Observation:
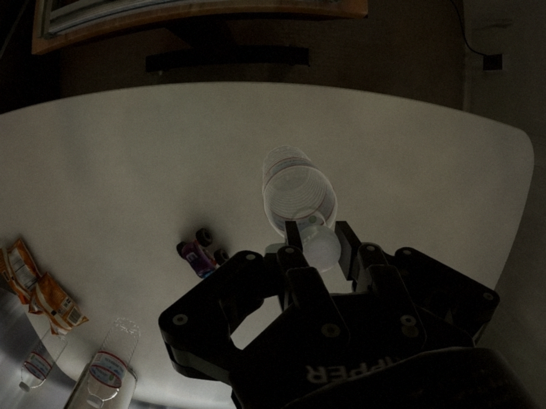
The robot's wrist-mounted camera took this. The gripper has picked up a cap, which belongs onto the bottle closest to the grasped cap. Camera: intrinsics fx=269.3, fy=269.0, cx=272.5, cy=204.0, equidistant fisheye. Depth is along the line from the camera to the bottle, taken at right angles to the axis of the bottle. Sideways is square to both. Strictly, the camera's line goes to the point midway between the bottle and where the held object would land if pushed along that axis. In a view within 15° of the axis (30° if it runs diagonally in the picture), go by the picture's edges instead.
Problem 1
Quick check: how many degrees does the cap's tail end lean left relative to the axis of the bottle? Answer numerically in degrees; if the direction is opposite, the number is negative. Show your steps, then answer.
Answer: Leading end at [315, 245]
10 mm back along its center line: [318, 253]
If it were straight, that would be at [318, 253]
The difference has a component of 0.1 px left
At about 1.7 px/mm, that's 0.1 / 1.7 = 0.1 mm
Its tail end leans asin(0.1 / 10) = 1° that way, so its leading end points right
Answer: 1
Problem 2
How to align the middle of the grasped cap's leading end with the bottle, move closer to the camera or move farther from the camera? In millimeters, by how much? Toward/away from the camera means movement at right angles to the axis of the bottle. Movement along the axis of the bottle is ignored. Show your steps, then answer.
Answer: Leading end at [315, 245], bottle at [310, 231]
Gap along the axis ≈ 17.0 mm
Pushed straight on, it lands at [311, 233]
Its miss has a component of 2.4 px farther from the camera
Scale that way ≈ 1.3 px/mm
Offset = 2.4 / 1.3 = 1.8 mm
Answer: closer, 1.8 mm
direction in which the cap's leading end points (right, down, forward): [-0.02, -0.34, 0.94]
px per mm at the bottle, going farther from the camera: 1.3
